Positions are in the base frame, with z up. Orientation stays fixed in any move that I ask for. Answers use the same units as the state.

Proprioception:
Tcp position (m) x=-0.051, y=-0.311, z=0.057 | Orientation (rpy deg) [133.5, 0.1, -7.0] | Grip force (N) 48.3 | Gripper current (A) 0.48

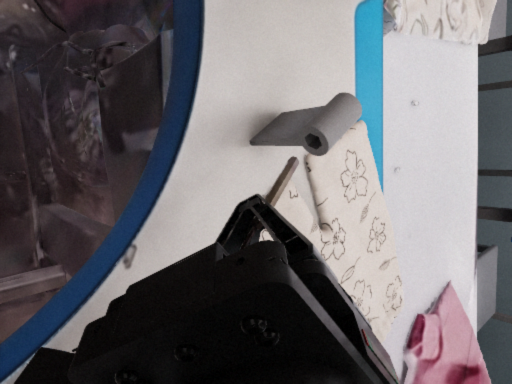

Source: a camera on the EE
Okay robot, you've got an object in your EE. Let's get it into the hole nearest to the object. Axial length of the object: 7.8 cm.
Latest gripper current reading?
0.48 A
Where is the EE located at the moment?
x=-0.051, y=-0.311, z=0.057
